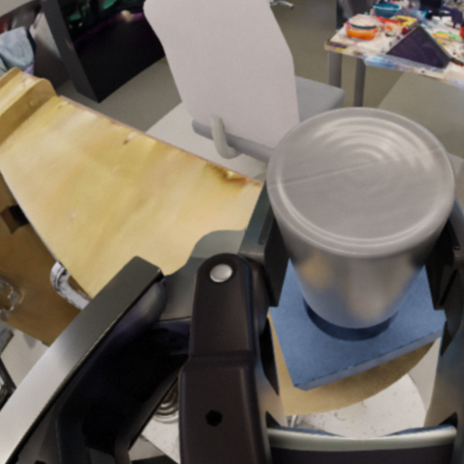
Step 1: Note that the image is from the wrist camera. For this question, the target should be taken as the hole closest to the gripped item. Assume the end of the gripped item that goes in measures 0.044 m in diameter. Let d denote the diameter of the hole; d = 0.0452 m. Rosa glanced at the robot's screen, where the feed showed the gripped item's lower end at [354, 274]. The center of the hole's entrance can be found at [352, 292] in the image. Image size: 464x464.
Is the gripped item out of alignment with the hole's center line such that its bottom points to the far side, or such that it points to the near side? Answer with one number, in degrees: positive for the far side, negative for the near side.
+2
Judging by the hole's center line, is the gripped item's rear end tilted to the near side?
yes
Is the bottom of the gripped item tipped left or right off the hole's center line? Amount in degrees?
right, 1 deg
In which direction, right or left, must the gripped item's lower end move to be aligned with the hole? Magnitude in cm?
0.00 cm
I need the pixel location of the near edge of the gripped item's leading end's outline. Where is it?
[346, 328]
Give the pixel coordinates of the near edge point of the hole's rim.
[344, 340]
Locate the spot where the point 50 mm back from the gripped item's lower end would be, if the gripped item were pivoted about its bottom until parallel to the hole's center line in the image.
[365, 194]
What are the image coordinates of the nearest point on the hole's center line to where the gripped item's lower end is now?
[354, 274]
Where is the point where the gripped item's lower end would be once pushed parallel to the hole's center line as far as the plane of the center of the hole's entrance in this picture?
[352, 291]
